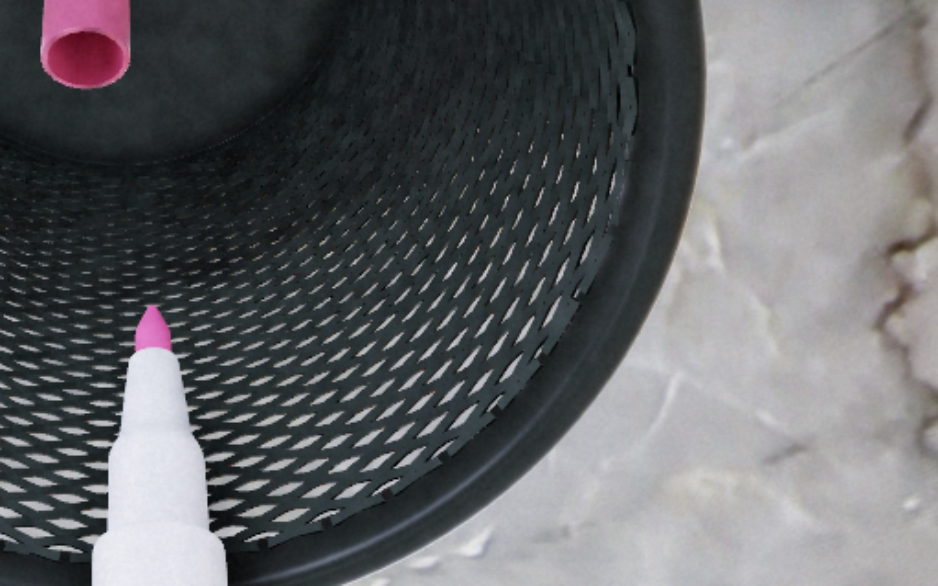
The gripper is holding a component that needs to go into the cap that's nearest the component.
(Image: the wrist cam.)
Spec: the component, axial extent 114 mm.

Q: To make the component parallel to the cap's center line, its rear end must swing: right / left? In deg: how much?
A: 0 degrees
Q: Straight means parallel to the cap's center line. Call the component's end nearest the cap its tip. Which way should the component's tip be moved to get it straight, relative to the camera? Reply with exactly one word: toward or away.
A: toward
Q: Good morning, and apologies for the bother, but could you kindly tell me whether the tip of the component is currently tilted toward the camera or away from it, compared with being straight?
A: Away
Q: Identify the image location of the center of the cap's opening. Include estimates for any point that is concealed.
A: (85, 59)
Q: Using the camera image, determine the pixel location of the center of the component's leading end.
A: (152, 307)
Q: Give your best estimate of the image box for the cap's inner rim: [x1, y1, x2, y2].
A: [46, 31, 123, 85]
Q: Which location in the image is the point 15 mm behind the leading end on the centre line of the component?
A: (156, 447)
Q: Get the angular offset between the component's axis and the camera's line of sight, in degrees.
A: 54 degrees
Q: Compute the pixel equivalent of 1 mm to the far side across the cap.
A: 5.8
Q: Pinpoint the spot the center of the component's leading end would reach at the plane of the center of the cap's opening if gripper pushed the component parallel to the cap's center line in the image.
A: (144, 58)
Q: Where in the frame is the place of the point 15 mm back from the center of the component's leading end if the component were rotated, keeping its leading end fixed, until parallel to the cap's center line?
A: (156, 454)
